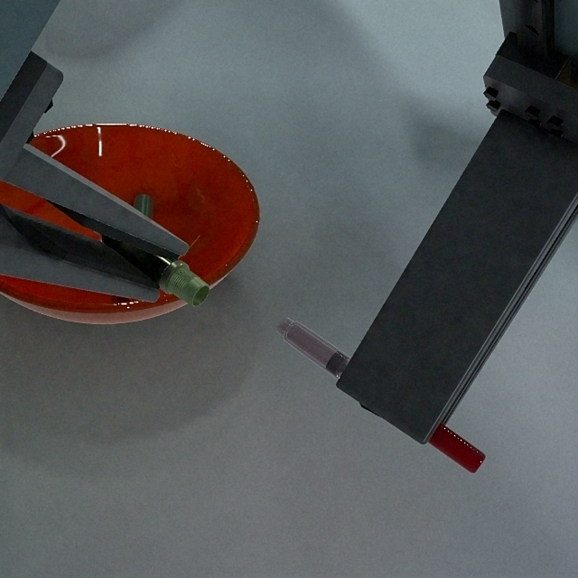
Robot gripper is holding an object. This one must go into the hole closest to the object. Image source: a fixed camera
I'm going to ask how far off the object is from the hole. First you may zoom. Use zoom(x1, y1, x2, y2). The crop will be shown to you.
zoom(140, 210, 370, 440)
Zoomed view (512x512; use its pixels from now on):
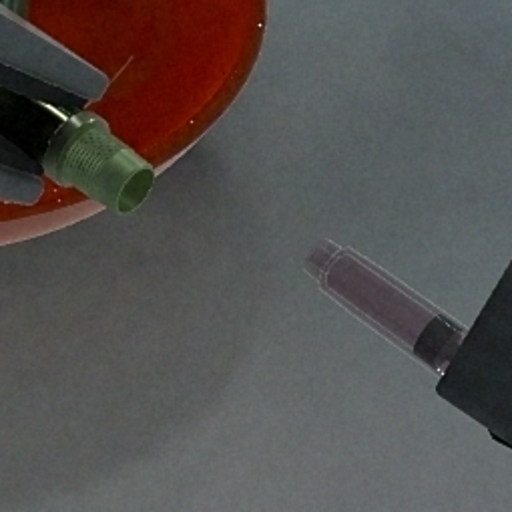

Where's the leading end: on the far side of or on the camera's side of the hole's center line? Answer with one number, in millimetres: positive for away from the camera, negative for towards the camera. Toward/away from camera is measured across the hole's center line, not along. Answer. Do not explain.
6.3

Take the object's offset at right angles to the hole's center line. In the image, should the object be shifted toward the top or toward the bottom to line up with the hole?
Toward the bottom

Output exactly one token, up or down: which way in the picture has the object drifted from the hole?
up

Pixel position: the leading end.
[315, 254]

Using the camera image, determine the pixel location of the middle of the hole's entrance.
[135, 190]

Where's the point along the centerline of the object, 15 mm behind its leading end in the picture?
[400, 315]

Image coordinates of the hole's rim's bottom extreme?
[120, 212]

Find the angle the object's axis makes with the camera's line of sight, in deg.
69.7

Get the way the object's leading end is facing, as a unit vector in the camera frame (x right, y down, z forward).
[-0.77, -0.52, 0.37]

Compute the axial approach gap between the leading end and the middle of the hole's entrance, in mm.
25.3

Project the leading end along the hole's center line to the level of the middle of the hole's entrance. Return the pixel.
[181, 161]

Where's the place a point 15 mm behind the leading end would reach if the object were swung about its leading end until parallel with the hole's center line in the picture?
[400, 313]

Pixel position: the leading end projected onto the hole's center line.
[271, 287]

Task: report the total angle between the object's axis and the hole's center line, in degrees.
1.4
